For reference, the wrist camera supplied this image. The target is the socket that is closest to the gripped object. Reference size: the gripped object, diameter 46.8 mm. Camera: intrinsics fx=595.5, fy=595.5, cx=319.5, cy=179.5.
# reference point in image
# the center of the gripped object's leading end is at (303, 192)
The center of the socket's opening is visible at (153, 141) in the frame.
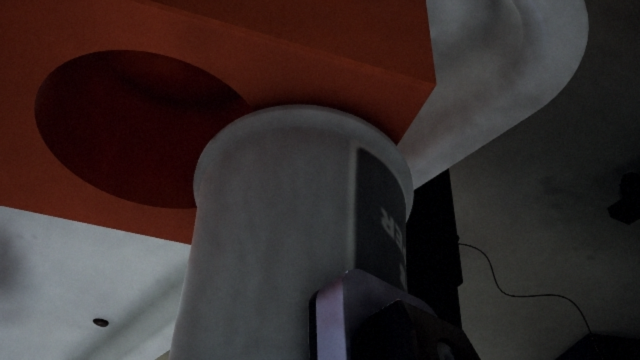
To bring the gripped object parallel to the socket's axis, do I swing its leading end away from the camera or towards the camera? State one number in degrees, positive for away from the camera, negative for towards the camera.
-8.9
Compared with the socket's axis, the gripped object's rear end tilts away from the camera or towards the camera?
Towards
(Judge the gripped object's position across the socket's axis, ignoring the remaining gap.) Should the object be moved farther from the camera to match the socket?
No
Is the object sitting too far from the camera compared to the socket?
Yes
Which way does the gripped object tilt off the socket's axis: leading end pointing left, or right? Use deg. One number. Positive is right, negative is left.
1.8
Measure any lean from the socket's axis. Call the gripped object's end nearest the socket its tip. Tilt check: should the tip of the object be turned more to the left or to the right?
left
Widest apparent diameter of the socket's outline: 239 px
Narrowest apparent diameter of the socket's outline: 150 px
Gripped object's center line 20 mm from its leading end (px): (298, 262)
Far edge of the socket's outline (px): (152, 206)
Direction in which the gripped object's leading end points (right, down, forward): [0.03, -0.66, 0.75]
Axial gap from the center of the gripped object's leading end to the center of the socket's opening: 5.2 mm
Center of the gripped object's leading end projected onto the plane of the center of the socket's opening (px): (305, 173)
